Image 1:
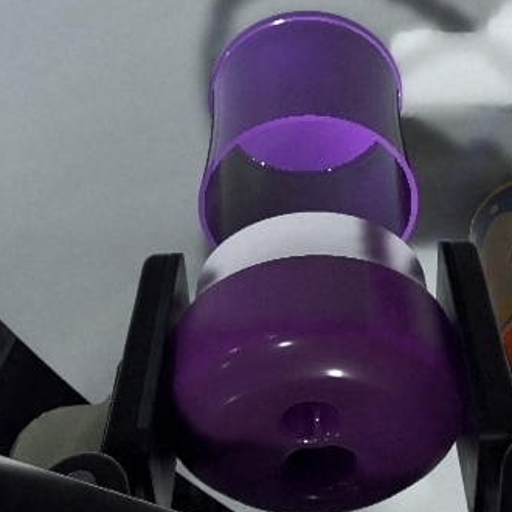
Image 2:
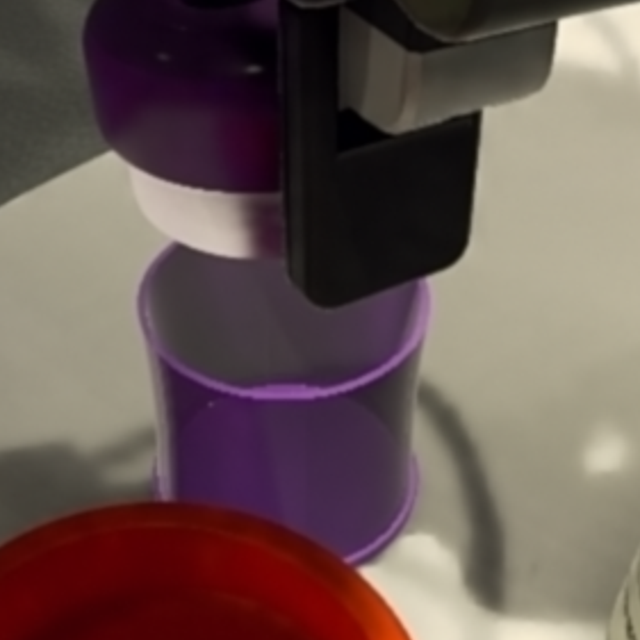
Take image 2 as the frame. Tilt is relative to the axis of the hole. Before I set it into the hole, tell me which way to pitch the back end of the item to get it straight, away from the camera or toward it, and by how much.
Away from the camera by 2.2°
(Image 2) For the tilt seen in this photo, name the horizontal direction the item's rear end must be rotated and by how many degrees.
Right, 4.3°
